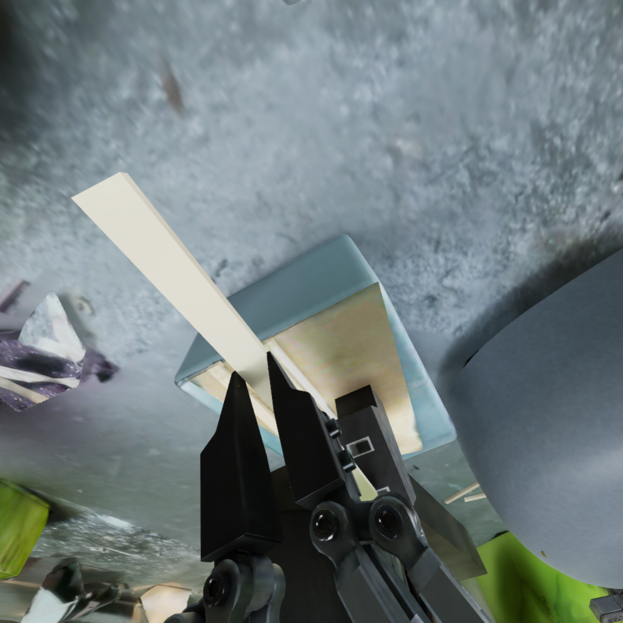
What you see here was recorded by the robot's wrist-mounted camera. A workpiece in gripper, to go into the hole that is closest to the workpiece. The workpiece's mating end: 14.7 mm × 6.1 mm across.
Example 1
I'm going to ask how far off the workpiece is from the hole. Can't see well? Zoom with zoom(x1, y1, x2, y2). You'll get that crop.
zoom(320, 450, 420, 550)
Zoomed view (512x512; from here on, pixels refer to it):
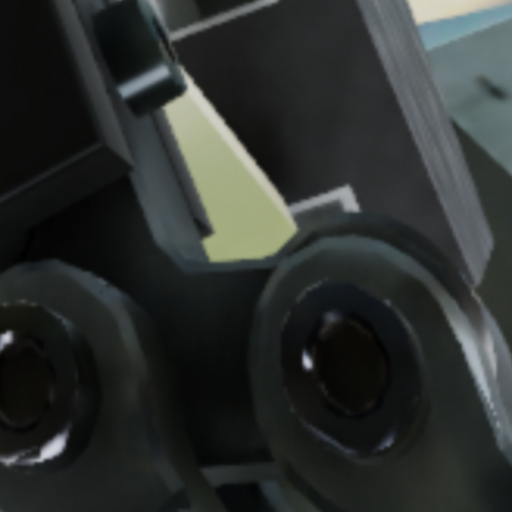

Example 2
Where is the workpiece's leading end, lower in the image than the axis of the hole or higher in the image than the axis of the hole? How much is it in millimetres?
higher, 1.5 mm

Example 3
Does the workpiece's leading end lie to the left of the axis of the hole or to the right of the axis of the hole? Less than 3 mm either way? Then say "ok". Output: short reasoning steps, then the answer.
Leading end at (250, 241), hole at (301, 250)
Gap along the axis ≈ 4.8 mm
Pushed straight in, it lands at (257, 234)
Its miss has a component of 43.1 px to the left
Scale that way ≈ 6.63 px/mm
Offset = 43.1 / 6.63 = 6.5 mm
Answer: left

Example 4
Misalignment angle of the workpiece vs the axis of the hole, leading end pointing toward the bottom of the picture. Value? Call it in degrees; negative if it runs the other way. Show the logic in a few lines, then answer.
Leading end at (250, 241)
20 mm back along its center line: (207, 191)
If it were straight, that would be at (217, 271)
The difference has a component of 76.8 px toward the top of the picture
At about 8.65 px/mm, that's 76.8 / 8.65 = 8.9 mm
Its rear end leans asin(8.9 / 20) = 26° that way, so its leading end points toward the bottom of the picture
Answer: 26

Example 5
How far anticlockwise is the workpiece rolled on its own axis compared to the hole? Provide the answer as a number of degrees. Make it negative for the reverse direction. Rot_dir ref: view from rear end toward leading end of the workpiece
10

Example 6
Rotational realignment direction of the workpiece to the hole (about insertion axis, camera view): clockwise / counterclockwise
clockwise

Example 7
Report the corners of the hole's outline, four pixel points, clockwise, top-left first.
(235, 233), (341, 197), (369, 268), (259, 304)

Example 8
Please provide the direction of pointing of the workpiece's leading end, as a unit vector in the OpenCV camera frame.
[0.42, 0.74, 0.53]

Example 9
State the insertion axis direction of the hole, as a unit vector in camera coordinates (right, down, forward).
[0.41, 0.39, 0.83]

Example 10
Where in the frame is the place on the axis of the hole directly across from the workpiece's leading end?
(294, 257)
